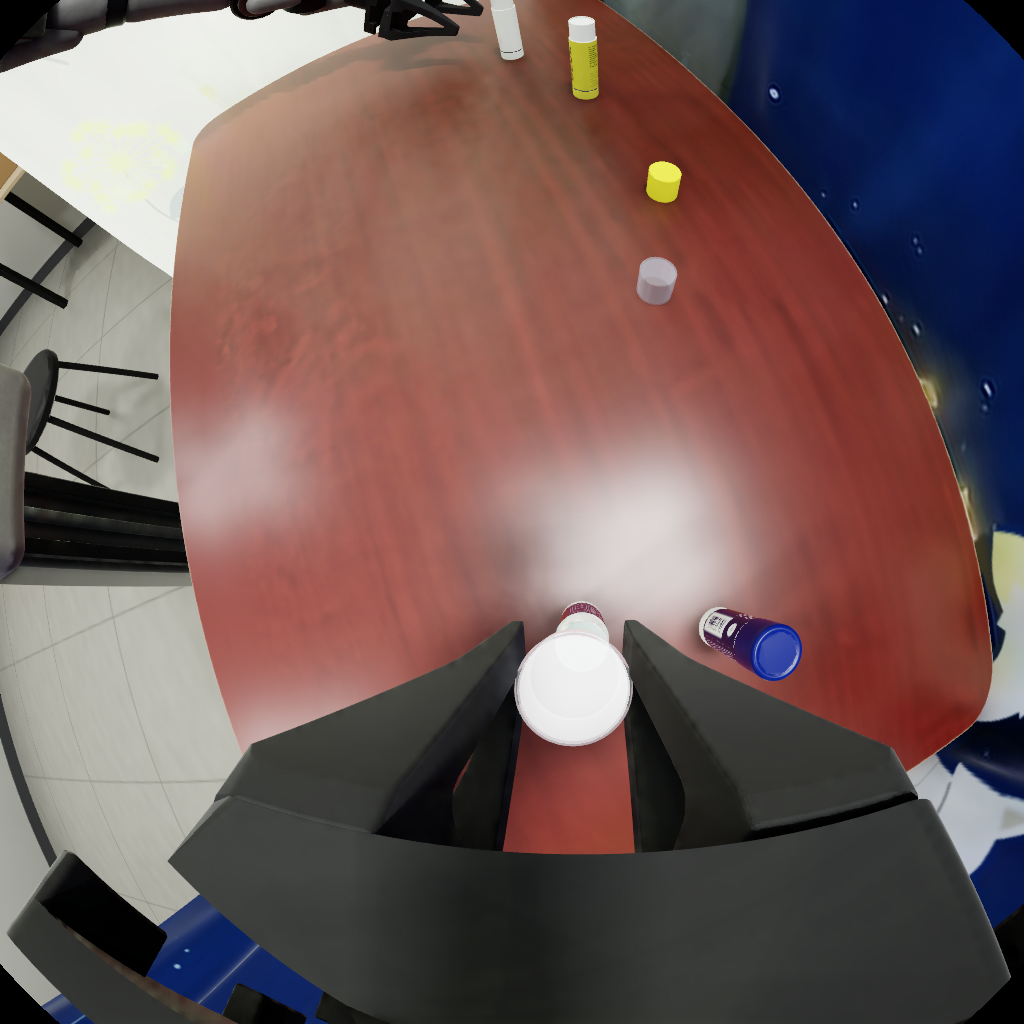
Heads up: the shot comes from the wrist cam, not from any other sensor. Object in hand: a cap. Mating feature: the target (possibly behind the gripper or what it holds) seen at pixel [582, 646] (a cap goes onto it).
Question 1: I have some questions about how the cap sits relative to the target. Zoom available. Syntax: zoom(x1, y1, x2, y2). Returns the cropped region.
zoom(490, 550, 690, 750)
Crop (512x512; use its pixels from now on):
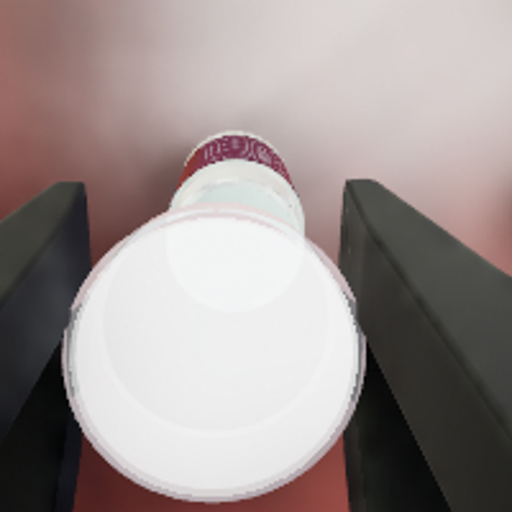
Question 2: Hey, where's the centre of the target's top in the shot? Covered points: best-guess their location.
[235, 246]
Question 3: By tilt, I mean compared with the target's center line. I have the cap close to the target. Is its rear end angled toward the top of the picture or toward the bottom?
Top
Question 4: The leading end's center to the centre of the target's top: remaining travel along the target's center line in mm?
Hard to tell from nearly end-on: roughly 56 to 77 mm. A side view would settle it.
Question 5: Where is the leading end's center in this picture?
[215, 322]
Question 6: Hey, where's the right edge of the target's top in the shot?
[304, 245]
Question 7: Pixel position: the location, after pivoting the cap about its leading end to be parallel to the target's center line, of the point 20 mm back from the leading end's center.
[212, 375]
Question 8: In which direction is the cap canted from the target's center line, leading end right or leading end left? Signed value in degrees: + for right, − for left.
0
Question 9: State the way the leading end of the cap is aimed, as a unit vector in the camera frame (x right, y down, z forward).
[0.14, 0.22, 0.97]
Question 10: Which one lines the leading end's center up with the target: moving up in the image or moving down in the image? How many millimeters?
Down, 4.6 mm
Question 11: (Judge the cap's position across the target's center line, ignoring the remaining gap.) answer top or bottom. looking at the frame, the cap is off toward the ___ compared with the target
top
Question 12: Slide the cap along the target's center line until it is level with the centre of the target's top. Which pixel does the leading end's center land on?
[222, 218]
